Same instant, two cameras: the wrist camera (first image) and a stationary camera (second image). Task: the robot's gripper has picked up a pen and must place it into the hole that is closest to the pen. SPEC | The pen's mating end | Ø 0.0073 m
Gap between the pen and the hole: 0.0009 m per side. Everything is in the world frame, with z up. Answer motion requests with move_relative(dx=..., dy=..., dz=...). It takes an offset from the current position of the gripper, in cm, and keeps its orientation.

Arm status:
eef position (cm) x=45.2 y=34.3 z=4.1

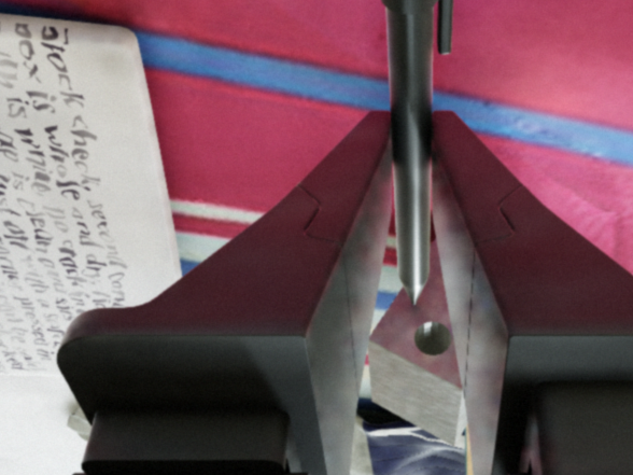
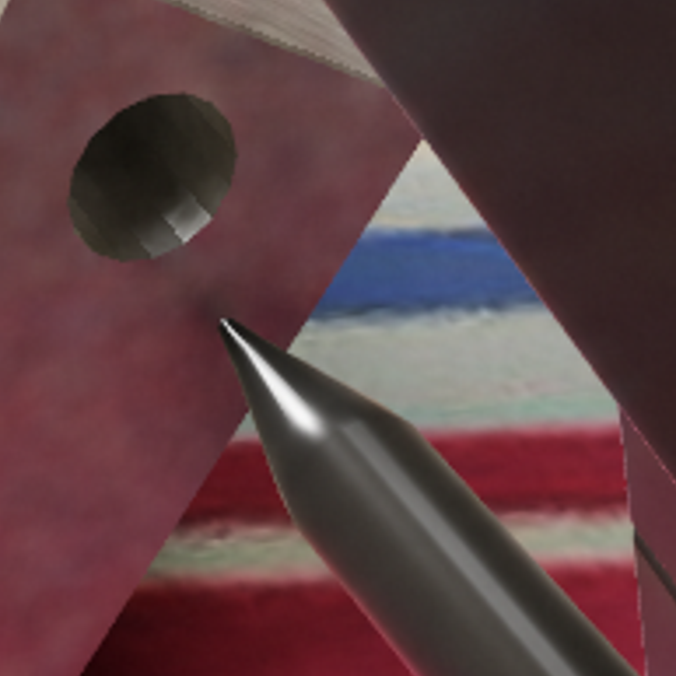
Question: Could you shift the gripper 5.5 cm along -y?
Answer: move_relative(dx=0.0, dy=-5.5, dz=0.0)
